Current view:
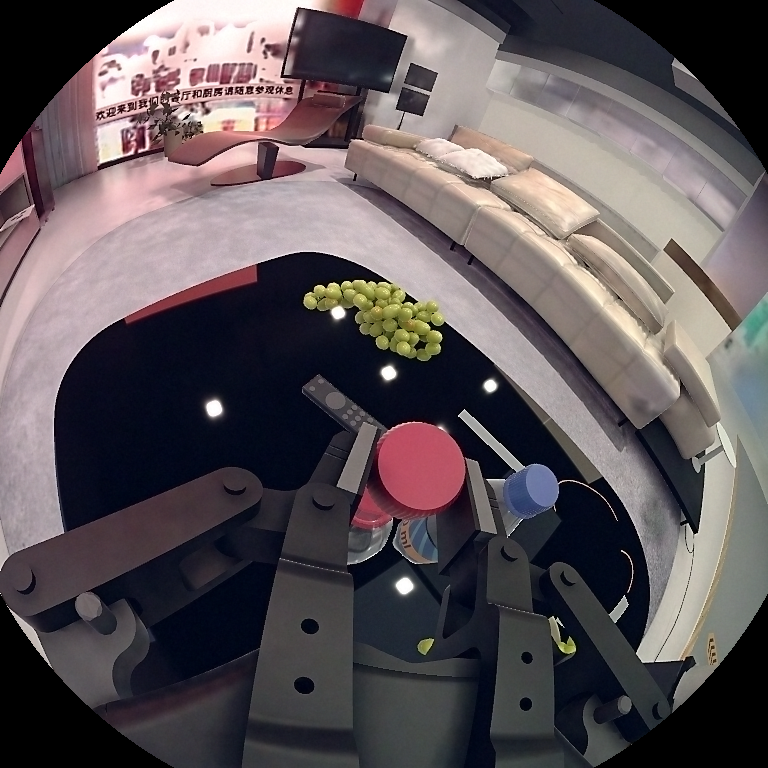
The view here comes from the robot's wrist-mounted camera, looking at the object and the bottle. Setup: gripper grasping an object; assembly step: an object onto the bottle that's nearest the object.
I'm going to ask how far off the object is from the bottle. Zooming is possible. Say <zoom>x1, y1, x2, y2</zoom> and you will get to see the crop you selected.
<zoom>320, 450, 480, 610</zoom>
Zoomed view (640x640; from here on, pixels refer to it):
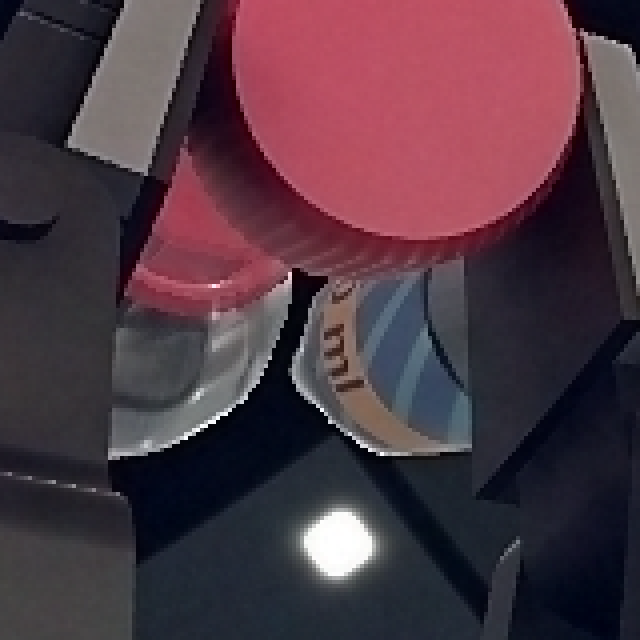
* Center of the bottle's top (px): [223, 157]
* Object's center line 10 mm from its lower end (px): [390, 78]
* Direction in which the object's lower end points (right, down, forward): [-0.19, 0.50, 0.84]
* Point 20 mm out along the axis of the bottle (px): [269, 103]
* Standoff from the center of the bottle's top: 37 mm
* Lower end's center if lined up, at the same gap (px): [319, 44]
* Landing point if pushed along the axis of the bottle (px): [250, 206]
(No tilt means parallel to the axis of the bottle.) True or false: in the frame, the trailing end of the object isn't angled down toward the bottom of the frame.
False
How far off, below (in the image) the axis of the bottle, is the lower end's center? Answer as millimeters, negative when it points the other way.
6
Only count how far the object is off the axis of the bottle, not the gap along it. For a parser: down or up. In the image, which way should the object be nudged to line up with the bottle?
up
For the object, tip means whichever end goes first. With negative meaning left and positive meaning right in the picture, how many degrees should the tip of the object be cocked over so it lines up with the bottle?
-3°
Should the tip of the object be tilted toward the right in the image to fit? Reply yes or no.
no
